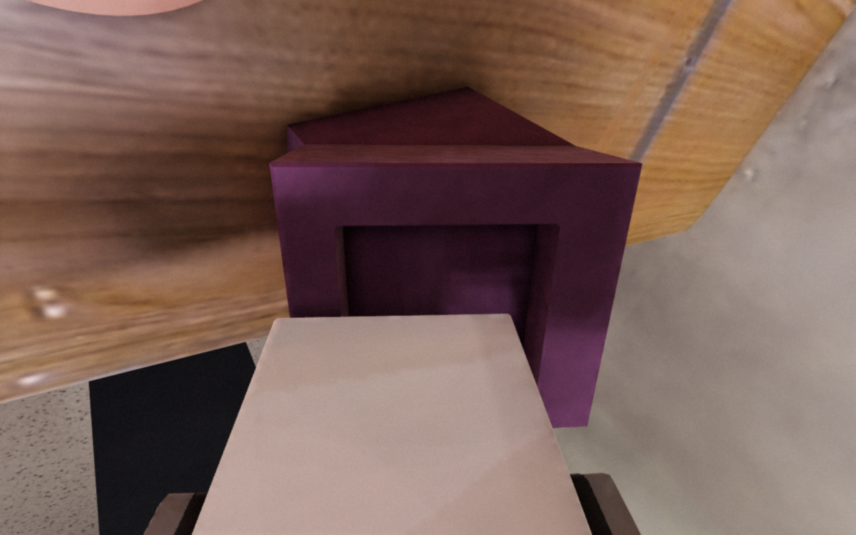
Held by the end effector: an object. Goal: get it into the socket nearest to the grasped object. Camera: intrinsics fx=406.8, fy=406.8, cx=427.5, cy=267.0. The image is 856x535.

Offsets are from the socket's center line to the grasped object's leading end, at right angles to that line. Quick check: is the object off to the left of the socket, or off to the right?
It's off to the left.
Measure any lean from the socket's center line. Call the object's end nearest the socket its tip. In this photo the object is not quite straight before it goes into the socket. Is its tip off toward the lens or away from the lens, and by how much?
Toward the lens, 10°
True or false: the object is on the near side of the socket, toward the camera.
False
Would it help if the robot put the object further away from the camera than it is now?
No
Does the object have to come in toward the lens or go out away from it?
in
